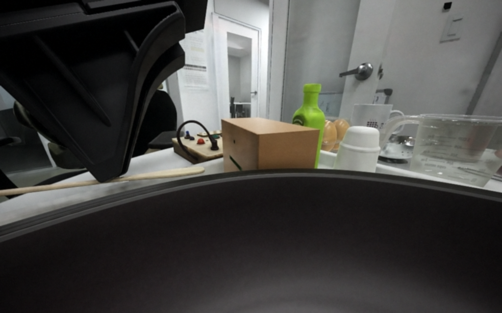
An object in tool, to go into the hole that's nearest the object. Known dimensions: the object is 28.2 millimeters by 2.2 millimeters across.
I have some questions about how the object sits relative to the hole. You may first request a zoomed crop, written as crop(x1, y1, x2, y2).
crop(10, 30, 290, 310)
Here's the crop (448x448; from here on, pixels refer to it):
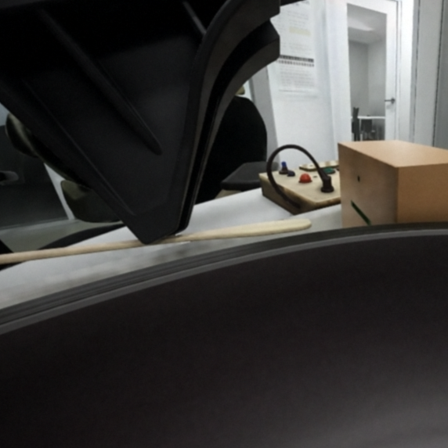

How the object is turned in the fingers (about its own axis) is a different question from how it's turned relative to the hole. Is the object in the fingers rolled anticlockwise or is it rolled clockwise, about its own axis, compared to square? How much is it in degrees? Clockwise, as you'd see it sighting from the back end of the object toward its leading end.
Clockwise, 7°

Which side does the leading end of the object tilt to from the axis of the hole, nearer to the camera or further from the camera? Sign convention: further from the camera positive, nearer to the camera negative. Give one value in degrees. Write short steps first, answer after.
If it were straight, the object would be seen about 86° from end-on
It's seen about 85° from end-on
Its back end leans 86 - 85 = 1° nearer to the camera, so its leading end points further from the camera
Answer: 1

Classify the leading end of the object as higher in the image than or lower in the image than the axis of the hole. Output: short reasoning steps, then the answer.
Leading end at (310, 222), hole at (359, 212)
Gap along the axis ≈ 25.7 mm
Pushed straight in, it lands at (358, 215)
Its miss has a component of 3.2 px toward the bottom of the picture
Scale that way ≈ 1.82 px/mm
Offset = 3.2 / 1.82 = 1.8 mm
Answer: Lower

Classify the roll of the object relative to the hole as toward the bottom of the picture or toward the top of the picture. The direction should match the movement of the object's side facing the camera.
Up

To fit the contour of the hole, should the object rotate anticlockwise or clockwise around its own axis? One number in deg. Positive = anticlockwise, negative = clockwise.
-13

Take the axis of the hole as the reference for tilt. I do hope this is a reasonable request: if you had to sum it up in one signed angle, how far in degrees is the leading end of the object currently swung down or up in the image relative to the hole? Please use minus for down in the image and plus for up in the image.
-2°

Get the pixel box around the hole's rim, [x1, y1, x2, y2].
[352, 201, 368, 225]

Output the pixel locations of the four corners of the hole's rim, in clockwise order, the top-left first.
(352, 201), (368, 219), (368, 225), (352, 206)

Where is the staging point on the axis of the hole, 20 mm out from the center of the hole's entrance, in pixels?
(322, 217)

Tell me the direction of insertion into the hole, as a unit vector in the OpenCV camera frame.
[0.92, -0.12, 0.37]

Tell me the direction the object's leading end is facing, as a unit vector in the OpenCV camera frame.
[0.93, -0.09, 0.37]

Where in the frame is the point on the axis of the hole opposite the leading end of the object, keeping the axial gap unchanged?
(310, 219)

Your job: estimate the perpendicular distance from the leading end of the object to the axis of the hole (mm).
4.4 mm
